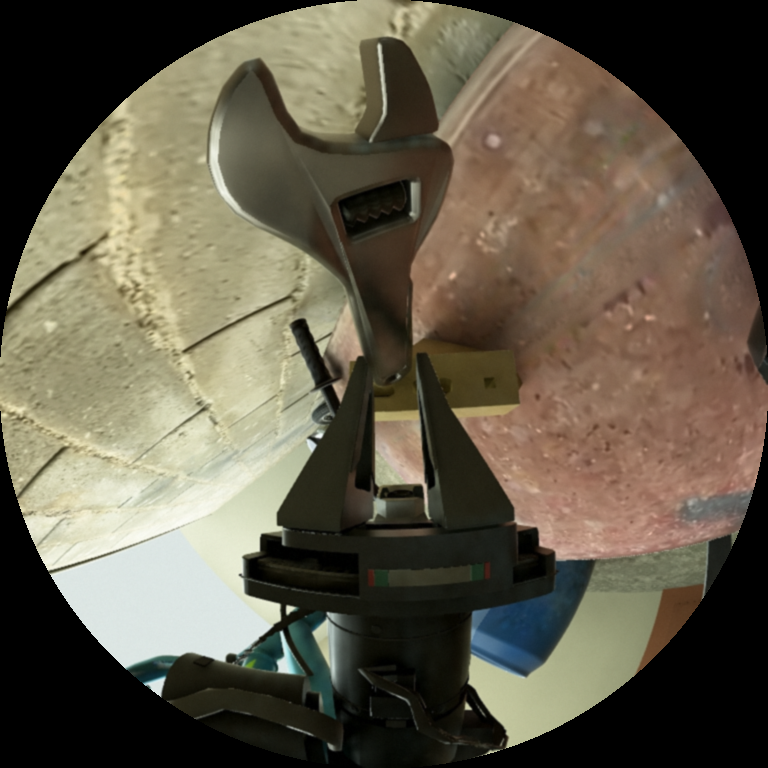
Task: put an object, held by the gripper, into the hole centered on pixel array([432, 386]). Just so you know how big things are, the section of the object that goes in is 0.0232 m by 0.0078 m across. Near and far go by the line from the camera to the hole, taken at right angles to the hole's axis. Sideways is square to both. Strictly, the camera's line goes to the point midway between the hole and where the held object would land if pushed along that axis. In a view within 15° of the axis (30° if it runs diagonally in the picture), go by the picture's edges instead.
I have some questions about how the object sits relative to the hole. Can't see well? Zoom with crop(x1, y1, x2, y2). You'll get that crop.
crop(320, 270, 490, 440)
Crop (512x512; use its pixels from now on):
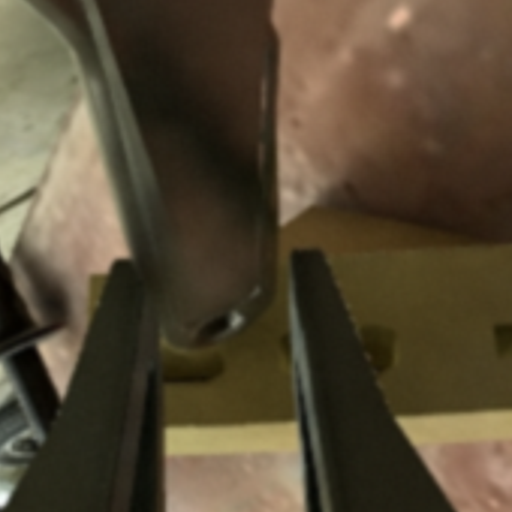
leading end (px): (220, 329)
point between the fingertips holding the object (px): (220, 273)
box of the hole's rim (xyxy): [278, 325, 398, 376]
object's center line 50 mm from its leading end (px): (205, 224)

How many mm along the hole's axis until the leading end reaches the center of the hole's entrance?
Hard to tell from nearly end-on: roughly 4 to 22 mm. A look from the side would help.
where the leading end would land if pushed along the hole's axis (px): (231, 344)

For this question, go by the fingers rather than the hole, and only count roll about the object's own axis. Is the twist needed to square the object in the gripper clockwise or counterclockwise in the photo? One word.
clockwise

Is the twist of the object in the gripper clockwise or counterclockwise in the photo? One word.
counterclockwise

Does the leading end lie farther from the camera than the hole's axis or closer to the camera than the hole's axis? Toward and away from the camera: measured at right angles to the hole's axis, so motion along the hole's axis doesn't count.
farther

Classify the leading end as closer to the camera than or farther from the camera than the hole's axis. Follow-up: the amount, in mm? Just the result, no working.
farther, 10.6 mm

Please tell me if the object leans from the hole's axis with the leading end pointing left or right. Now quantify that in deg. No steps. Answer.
left, 8 degrees

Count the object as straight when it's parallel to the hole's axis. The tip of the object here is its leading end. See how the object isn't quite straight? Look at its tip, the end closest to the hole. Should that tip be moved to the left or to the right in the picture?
Right

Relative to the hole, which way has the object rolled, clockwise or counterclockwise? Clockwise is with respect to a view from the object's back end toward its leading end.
counterclockwise
